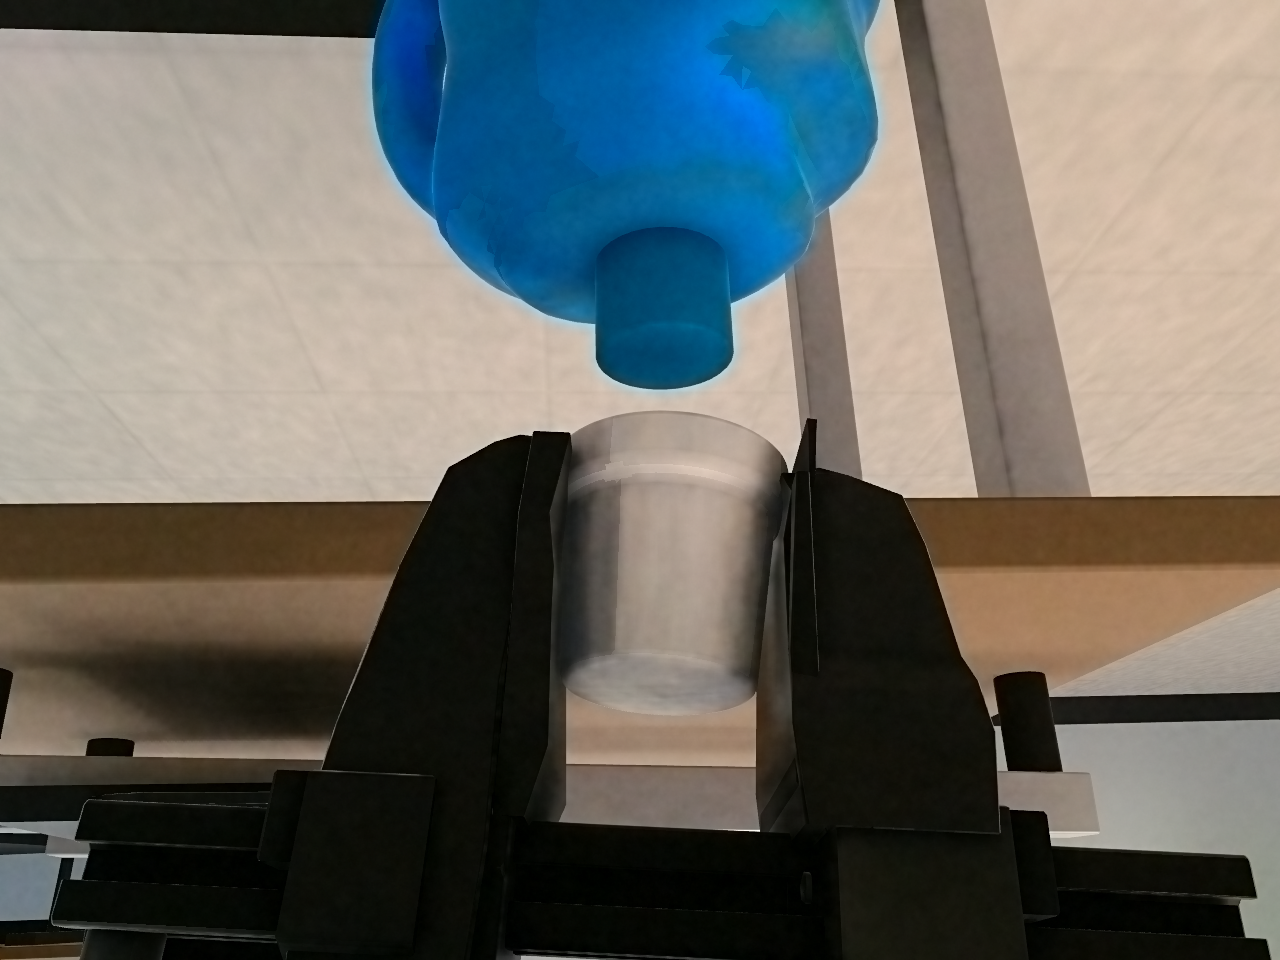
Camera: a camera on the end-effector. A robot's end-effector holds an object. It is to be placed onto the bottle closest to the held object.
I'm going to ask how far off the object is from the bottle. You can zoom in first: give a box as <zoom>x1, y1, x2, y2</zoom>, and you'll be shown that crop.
<zoom>420, 220, 940, 740</zoom>
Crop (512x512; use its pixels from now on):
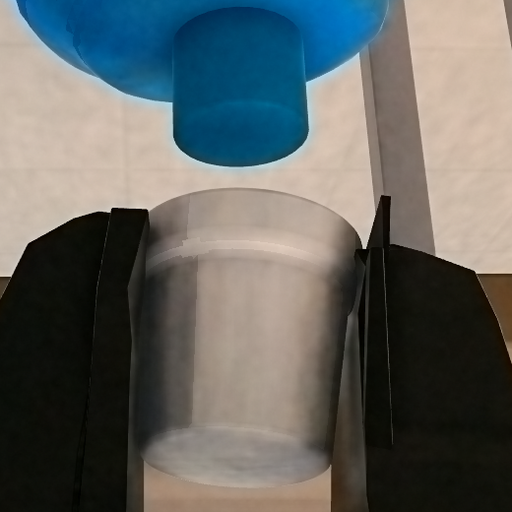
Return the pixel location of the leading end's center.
(246, 246)
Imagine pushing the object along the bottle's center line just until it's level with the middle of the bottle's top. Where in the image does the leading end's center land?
(241, 138)
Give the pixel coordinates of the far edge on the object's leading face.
(248, 297)
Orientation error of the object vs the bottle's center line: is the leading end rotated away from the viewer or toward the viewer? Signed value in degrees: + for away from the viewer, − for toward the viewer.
6.3
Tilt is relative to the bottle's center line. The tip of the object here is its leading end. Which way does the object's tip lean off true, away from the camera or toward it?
Away
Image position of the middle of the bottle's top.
(241, 138)
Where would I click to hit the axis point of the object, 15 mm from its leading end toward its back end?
(239, 376)
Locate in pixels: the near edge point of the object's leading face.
(245, 184)
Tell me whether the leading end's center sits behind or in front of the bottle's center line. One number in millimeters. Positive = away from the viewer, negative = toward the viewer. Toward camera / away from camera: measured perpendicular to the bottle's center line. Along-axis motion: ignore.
0.1
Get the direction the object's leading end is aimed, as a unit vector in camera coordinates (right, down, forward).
[0.07, -0.88, 0.47]
